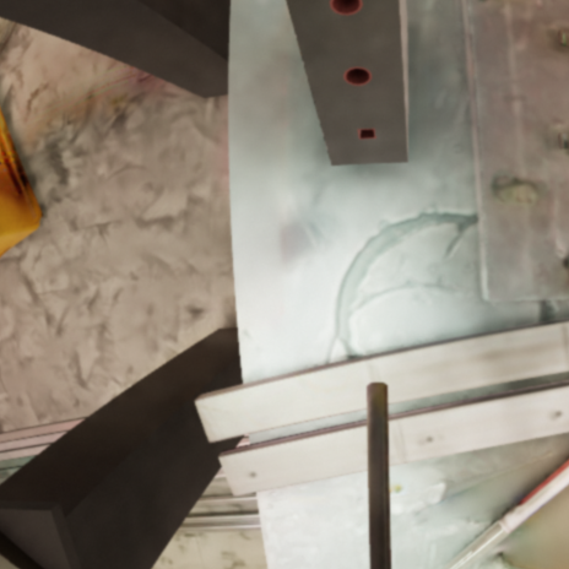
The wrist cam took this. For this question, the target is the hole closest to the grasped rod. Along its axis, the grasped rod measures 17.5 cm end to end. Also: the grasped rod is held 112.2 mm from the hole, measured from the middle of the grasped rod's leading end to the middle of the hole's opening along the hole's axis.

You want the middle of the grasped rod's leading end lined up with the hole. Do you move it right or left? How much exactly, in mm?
8.6 mm left
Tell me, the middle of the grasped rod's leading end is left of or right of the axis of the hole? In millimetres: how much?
8.6 mm right
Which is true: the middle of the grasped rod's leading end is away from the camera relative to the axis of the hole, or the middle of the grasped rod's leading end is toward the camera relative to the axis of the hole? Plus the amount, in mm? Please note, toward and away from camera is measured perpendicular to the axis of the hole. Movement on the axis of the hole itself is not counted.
2.9 mm away
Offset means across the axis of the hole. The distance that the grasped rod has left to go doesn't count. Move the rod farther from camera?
No
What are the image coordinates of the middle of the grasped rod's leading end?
[377, 383]
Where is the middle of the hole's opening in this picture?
[357, 76]
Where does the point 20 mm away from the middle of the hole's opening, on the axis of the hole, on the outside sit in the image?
[355, 117]
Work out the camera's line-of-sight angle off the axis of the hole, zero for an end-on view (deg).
46.2
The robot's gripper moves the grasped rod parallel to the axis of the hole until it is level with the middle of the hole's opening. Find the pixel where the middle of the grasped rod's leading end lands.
[382, 82]
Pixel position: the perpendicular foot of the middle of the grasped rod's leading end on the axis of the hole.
[346, 381]
